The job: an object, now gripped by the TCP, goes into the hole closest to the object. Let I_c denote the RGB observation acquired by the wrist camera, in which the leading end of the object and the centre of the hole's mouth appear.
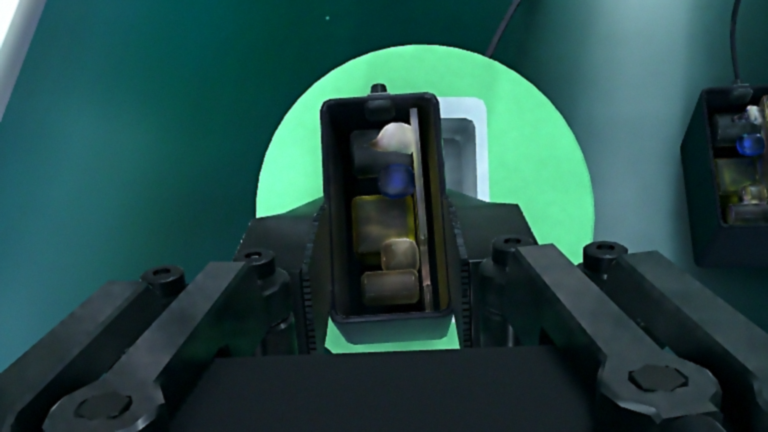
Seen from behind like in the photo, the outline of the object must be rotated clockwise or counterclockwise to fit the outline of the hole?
clockwise

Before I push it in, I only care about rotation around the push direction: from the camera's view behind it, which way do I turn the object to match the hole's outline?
Clockwise
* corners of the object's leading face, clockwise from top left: (336, 159), (434, 152), (449, 339), (345, 346)
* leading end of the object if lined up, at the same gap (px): (435, 198)
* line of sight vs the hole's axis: 11 deg

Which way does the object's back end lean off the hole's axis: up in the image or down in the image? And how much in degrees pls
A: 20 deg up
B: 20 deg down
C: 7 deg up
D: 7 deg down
C

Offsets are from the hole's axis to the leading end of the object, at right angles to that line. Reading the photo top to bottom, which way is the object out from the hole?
Toward the bottom

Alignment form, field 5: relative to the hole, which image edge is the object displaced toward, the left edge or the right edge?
Left edge

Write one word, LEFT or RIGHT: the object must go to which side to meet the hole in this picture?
RIGHT
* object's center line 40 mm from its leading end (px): (385, 202)
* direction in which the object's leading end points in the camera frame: [0.04, 0.27, 0.96]

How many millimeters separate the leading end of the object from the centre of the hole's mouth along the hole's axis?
Unclear from nearly end-on: probably 7 to 31 mm. A look from the side would settle it.
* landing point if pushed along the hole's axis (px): (386, 252)

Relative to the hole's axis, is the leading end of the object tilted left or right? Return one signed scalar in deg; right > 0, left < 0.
6

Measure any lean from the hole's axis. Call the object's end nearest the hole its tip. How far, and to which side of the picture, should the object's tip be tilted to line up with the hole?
6° to the left
